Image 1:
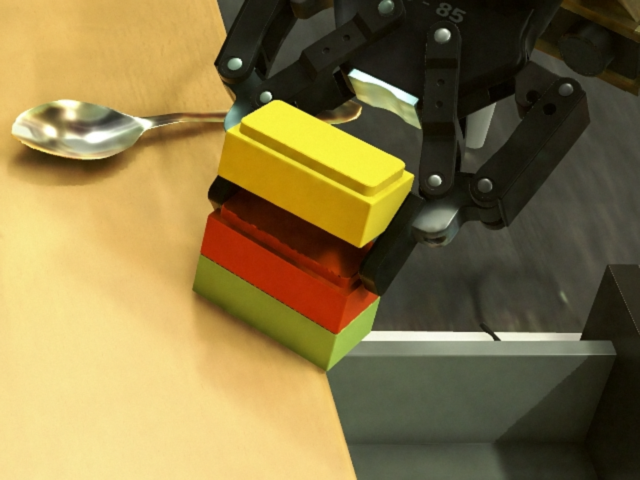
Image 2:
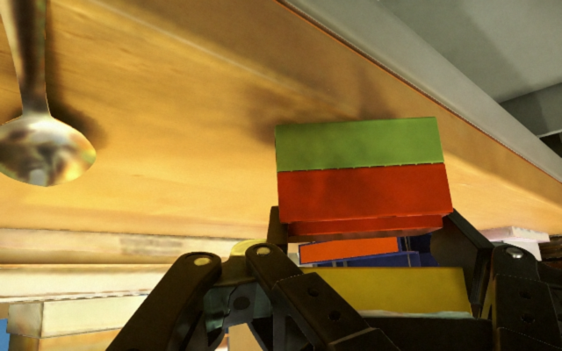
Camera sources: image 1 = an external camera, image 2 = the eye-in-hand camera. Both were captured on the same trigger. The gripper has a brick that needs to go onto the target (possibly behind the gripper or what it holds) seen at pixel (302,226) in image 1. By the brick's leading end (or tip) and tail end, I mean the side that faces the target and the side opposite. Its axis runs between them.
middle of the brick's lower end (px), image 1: (309, 196)
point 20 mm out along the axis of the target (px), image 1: (312, 185)
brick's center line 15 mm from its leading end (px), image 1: (318, 162)
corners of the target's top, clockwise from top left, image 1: (218, 205), (259, 174), (386, 248), (347, 281)
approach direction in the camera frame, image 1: [-0.19, 0.75, 0.63]
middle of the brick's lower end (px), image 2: (364, 273)
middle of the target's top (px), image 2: (360, 235)
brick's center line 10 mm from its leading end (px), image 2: (366, 300)
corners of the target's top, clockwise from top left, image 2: (287, 236), (447, 226), (421, 235), (286, 243)
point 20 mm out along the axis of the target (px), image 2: (366, 287)
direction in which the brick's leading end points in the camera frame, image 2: [0.00, -0.92, 0.39]
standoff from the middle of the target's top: 14.7 mm
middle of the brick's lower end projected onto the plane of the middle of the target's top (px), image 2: (360, 235)
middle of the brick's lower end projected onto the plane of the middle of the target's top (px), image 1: (302, 226)

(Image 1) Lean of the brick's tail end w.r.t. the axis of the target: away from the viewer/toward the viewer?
away

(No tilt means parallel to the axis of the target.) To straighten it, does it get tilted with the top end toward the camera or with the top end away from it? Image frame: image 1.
Top toward

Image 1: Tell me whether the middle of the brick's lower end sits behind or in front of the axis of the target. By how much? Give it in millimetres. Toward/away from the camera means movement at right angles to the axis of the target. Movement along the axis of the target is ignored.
0.2 mm behind
